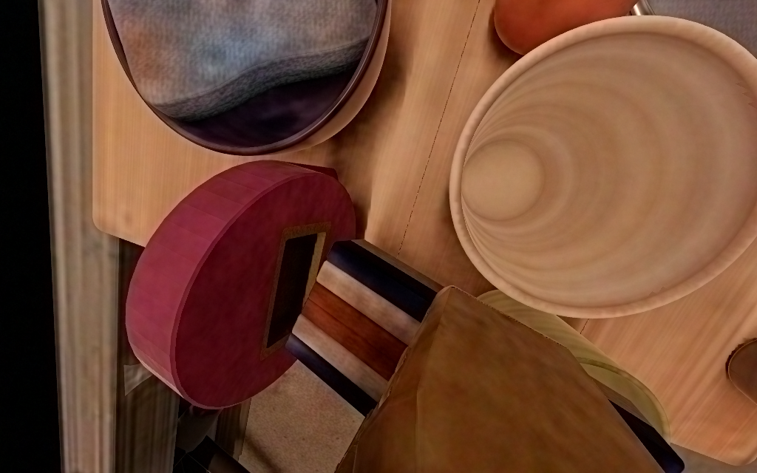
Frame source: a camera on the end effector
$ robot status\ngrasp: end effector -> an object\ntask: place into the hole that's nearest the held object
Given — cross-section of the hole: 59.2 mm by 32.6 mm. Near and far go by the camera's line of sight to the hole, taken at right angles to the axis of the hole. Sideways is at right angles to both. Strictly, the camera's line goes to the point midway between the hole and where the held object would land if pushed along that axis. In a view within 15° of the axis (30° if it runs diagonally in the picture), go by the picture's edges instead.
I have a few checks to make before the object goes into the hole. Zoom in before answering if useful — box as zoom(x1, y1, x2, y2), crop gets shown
zoom(210, 170, 440, 400)
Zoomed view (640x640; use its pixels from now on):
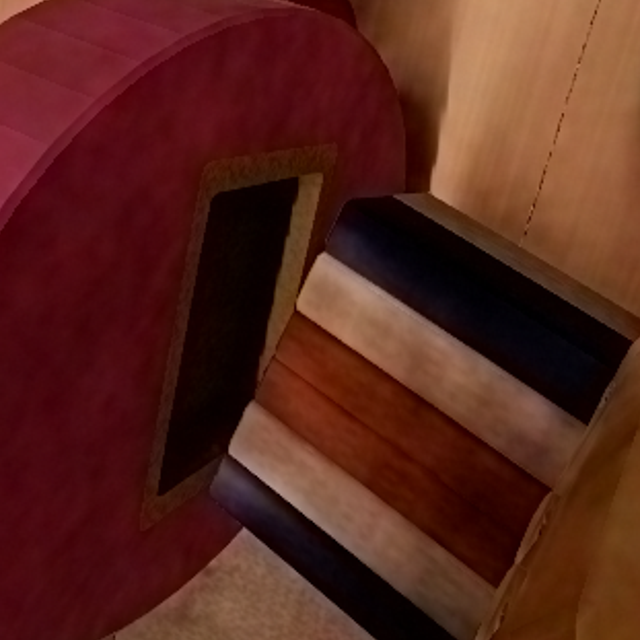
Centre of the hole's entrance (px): [244, 326]
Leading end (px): [321, 333]
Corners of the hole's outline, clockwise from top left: [211, 194], [324, 170], [268, 422], [155, 500]
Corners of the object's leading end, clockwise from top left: [341, 195], [427, 189], [306, 433], [200, 497]
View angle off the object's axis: 69 degrees
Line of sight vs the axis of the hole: 60 degrees
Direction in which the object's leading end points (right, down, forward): [-0.82, -0.48, 0.31]
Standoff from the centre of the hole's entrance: 17.8 mm
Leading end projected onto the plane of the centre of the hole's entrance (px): [242, 295]
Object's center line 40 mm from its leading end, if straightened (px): [527, 430]
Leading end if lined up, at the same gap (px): [321, 364]
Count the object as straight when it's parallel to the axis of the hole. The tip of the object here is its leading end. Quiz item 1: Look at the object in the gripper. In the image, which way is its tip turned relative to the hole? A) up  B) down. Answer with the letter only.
A
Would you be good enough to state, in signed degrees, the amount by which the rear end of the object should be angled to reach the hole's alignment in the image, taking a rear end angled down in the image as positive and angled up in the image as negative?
-9°
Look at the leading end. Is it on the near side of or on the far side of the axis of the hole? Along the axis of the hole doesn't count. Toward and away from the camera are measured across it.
Near side
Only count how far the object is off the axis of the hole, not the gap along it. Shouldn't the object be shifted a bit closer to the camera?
No
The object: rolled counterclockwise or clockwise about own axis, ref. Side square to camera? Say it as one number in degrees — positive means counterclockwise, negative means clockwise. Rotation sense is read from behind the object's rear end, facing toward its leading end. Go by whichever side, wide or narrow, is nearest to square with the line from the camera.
29
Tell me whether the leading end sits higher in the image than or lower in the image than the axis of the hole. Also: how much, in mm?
Higher, 4.8 mm
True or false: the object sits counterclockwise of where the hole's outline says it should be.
False.
